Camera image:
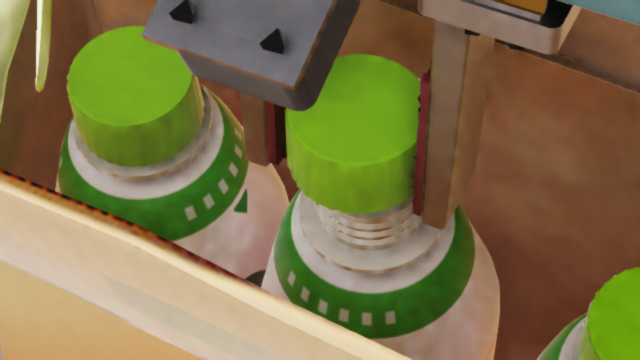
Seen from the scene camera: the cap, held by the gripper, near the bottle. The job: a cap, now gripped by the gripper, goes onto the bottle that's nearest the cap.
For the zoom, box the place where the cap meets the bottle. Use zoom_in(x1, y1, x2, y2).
zoom_in(210, 0, 510, 300)
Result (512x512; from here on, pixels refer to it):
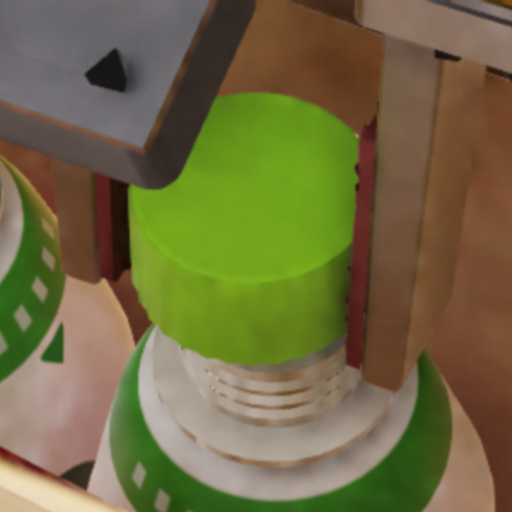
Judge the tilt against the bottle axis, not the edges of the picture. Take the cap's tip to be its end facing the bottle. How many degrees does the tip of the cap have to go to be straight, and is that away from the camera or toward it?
3°, away from the camera
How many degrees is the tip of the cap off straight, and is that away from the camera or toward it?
3°, toward the camera
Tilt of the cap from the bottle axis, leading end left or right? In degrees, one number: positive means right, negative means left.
-1
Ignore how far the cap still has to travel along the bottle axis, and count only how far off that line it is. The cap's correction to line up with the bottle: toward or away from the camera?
Away
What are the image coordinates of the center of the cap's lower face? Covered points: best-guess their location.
(255, 263)
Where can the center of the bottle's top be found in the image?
(273, 293)
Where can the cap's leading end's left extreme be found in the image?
(130, 268)
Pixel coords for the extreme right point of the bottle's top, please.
(367, 288)
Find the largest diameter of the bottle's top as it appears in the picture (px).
186
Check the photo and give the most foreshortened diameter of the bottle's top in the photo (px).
155
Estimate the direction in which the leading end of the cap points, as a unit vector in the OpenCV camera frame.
[0.04, 0.59, 0.81]
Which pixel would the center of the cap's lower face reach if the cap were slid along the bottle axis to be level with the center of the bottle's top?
(259, 328)
